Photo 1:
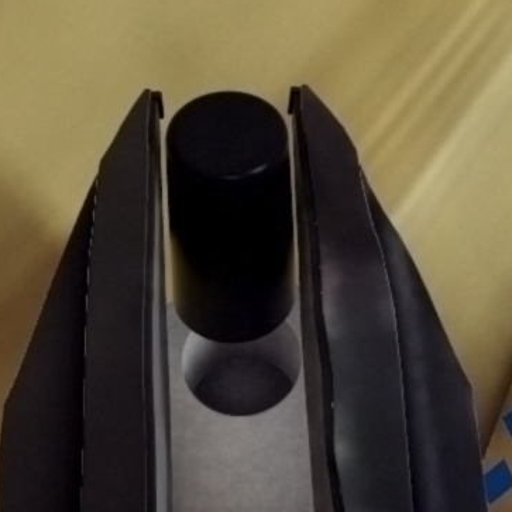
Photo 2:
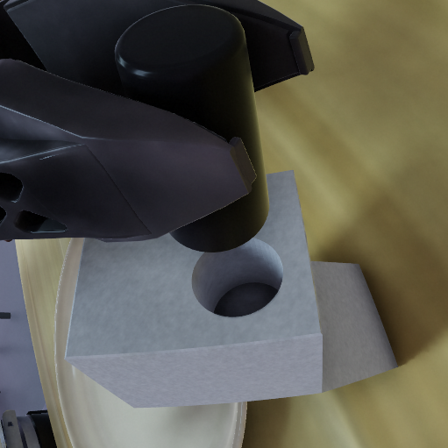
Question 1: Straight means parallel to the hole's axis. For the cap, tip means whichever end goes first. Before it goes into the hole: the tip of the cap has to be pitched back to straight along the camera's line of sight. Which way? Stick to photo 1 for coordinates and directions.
Away from the lens
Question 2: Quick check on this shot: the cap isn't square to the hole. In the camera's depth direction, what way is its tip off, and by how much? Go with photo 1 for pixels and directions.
Toward the camera, 6°
